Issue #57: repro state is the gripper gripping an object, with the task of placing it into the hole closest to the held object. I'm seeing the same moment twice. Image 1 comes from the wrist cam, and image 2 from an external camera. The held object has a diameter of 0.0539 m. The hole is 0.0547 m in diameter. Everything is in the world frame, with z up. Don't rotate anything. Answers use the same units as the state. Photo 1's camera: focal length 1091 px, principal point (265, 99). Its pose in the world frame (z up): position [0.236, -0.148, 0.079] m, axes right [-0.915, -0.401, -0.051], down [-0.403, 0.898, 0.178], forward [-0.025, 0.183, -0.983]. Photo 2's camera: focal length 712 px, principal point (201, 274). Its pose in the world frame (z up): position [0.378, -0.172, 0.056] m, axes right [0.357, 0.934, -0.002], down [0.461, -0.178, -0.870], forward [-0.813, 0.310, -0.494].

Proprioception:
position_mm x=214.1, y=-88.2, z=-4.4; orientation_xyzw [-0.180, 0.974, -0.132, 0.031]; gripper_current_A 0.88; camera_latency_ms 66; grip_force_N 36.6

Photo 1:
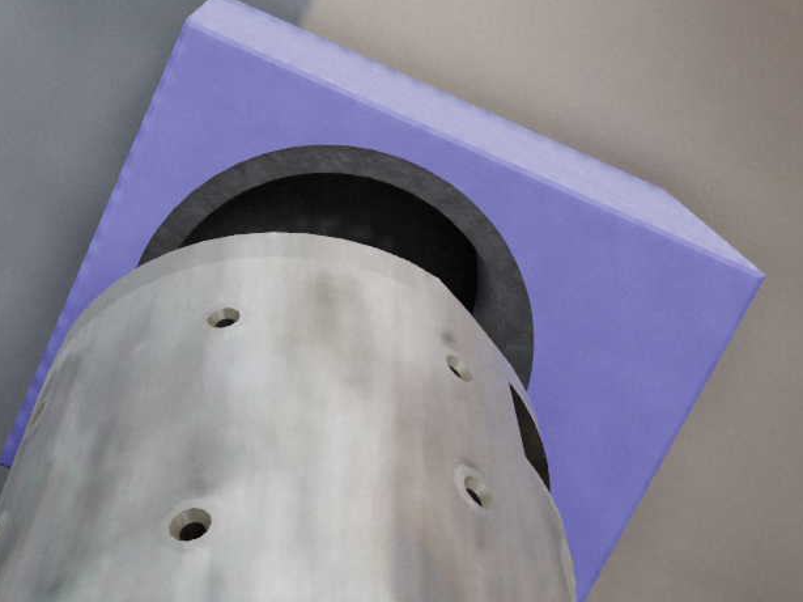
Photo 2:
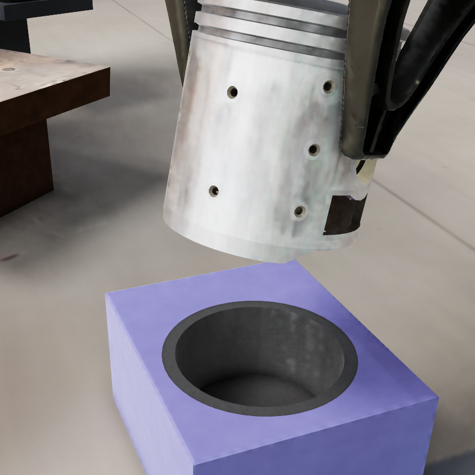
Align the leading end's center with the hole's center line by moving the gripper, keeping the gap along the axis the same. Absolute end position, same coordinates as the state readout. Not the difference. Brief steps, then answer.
Now at x=214.1, y=-88.2, z=-4.4
Move by x=-7.9, y=6.2, z=0.0
x: 214.1 - 7.9 = 206.2
y: -88.2 + 6.2 = -82.0
z: -4.4 + 0.0 = -4.4
=> x=206.2, y=-82.0, z=-4.4
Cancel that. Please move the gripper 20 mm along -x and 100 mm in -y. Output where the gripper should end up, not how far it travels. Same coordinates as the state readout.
x=194.1, y=-188.2, z=-4.4
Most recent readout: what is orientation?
[-0.180, 0.974, -0.132, 0.031]
